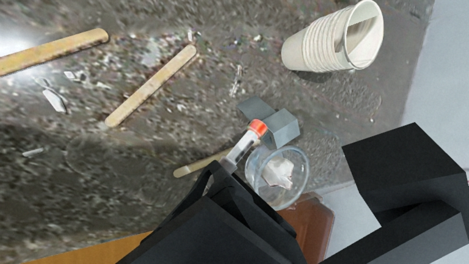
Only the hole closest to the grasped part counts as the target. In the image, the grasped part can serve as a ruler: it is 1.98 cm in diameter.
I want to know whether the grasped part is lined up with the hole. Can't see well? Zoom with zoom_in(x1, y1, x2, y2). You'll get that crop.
zoom_in(150, 60, 280, 190)
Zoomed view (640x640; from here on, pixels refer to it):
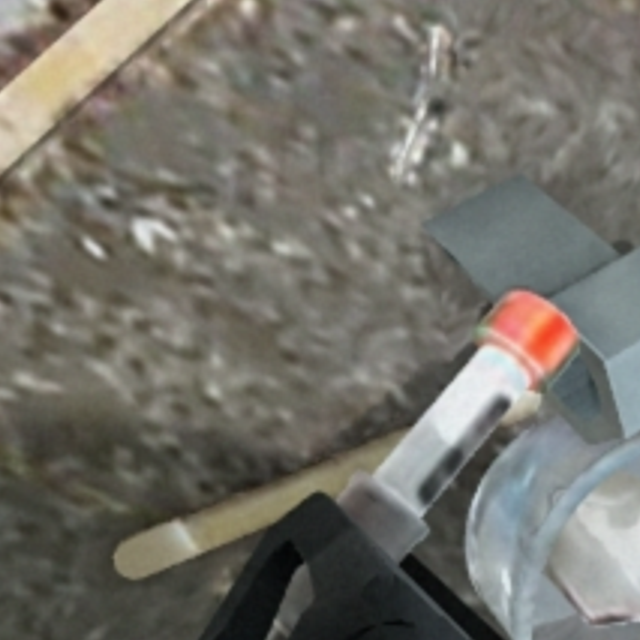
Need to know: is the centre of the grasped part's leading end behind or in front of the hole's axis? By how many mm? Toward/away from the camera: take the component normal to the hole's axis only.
15.5 mm in front
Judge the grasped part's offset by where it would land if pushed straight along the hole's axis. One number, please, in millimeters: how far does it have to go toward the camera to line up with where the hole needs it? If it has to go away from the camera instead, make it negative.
-15.5 mm
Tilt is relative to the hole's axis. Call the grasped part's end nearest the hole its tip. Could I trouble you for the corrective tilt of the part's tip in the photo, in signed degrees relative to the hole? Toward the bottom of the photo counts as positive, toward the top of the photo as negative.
+18.5°
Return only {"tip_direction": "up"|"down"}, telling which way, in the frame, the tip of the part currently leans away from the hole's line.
{"tip_direction": "up"}
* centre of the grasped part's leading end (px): [545, 318]
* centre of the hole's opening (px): [567, 377]
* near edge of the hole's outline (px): [587, 367]
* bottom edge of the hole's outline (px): [593, 420]
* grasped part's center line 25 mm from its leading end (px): [472, 405]
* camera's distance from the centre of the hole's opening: 20.1 cm
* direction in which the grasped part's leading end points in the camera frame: [0.64, -0.73, 0.23]
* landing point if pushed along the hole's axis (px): [560, 309]
